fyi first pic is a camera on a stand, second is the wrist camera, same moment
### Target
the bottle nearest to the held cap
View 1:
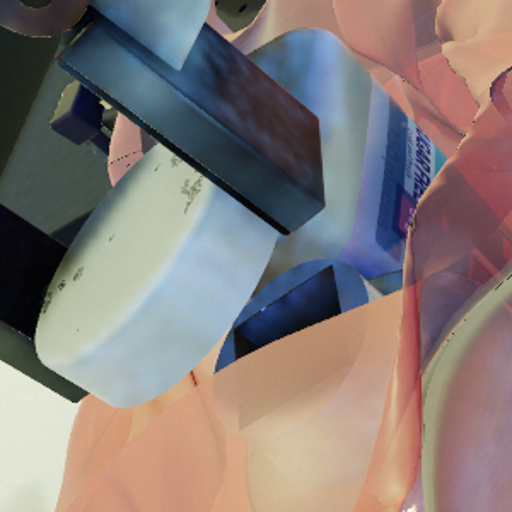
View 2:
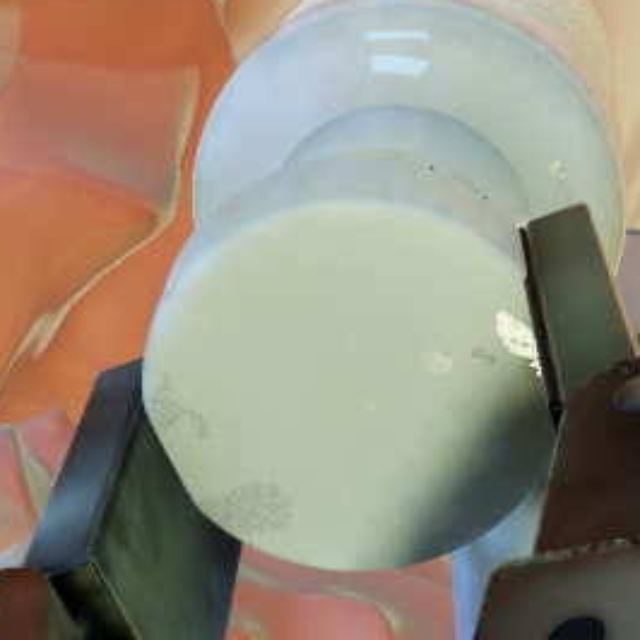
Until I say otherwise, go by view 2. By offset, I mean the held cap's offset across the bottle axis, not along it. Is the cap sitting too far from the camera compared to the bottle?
No
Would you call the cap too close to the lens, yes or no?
Yes
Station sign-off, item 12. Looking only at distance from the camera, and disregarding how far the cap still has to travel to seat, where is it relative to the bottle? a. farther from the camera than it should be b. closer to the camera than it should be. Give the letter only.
b
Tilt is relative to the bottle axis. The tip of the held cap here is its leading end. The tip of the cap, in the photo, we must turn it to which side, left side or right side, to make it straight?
right
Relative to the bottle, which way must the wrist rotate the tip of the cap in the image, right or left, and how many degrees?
Right, 7 degrees
